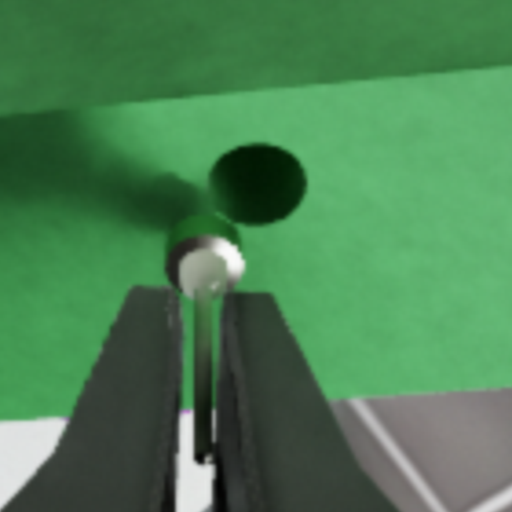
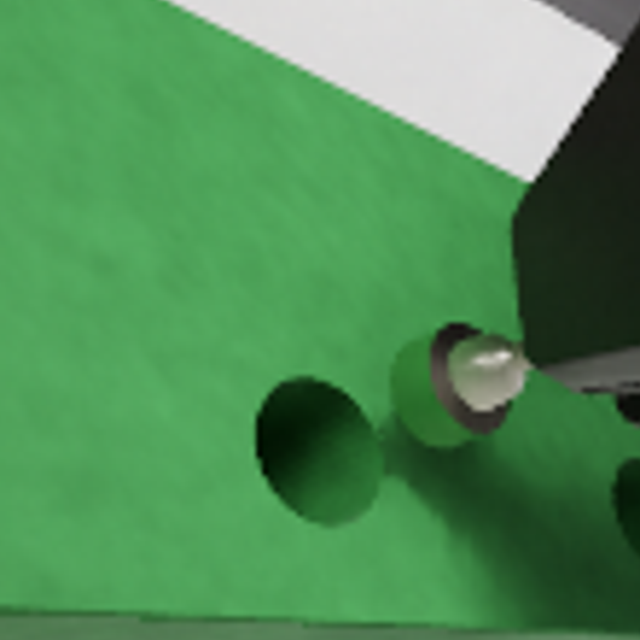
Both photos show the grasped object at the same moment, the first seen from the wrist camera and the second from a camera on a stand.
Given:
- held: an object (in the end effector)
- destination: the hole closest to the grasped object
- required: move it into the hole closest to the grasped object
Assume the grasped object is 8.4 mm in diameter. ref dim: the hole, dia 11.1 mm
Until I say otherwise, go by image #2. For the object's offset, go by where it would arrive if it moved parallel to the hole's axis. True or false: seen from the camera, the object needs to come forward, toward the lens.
True
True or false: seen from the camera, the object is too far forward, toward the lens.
False
